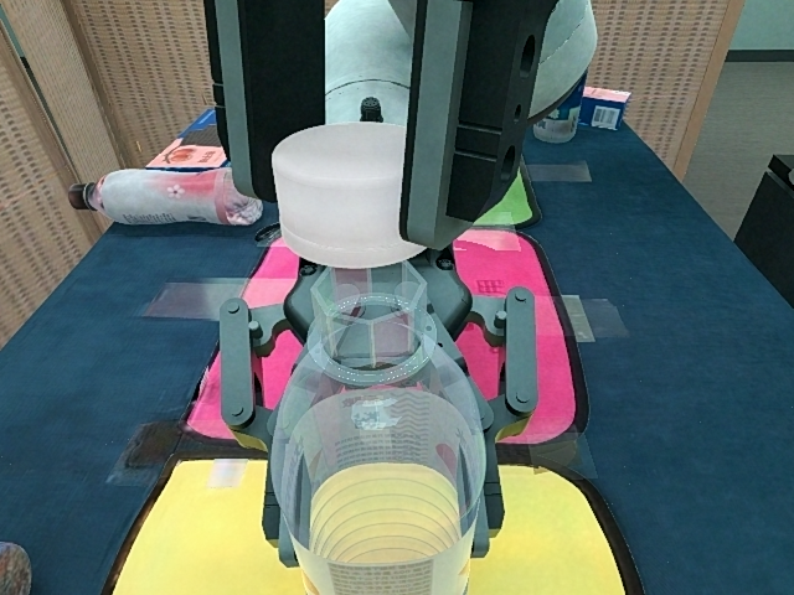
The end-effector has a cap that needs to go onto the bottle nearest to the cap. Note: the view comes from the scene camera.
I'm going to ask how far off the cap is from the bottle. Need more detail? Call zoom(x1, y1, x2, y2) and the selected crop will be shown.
zoom(210, 50, 530, 370)
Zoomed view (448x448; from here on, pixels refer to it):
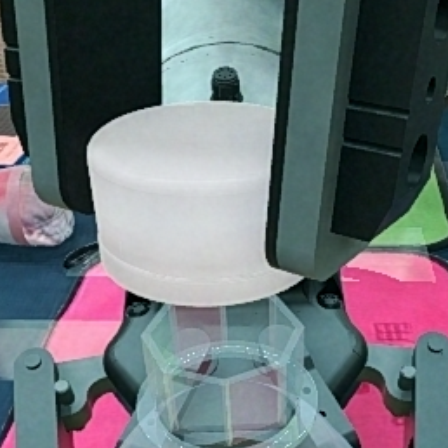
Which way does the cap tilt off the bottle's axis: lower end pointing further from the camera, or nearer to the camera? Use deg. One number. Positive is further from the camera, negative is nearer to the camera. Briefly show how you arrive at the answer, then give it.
If it were straight, the cap would be seen about 59° from end-on
It's seen about 62° from end-on
Its top leans 62 - 59 = 3° further from the camera, so its lower end points nearer to the camera
So: -3
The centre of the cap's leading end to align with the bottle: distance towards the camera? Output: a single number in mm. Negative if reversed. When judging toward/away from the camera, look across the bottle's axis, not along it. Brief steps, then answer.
Lower end at (210, 248), bottle at (223, 330)
Gap along the axis ≈ 16.3 mm
Pushed straight on, it lands at (217, 335)
Its miss has a component of 4.4 px nearer to the camera
Scale that way ≈ 3.74 px/mm
Offset = 4.4 / 3.74 = 1.2 mm
So: -1.2
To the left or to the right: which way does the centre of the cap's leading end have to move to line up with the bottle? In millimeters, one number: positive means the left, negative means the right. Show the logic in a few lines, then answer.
Lower end at (210, 248), bottle at (223, 330)
Gap along the axis ≈ 16.3 mm
Pushed straight on, it lands at (217, 335)
Its miss has a component of 6.1 px to the left
Scale that way ≈ 6.16 px/mm
Offset = 6.1 / 6.16 = 1.0 mm
So: -1.0
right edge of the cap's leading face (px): (318, 243)
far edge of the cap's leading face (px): (207, 201)
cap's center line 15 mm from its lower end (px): (206, 150)
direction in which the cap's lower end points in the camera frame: [0.00, 0.80, 0.59]
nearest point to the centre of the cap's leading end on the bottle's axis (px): (217, 243)
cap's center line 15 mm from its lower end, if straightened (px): (203, 151)
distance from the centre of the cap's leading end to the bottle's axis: 1.5 mm
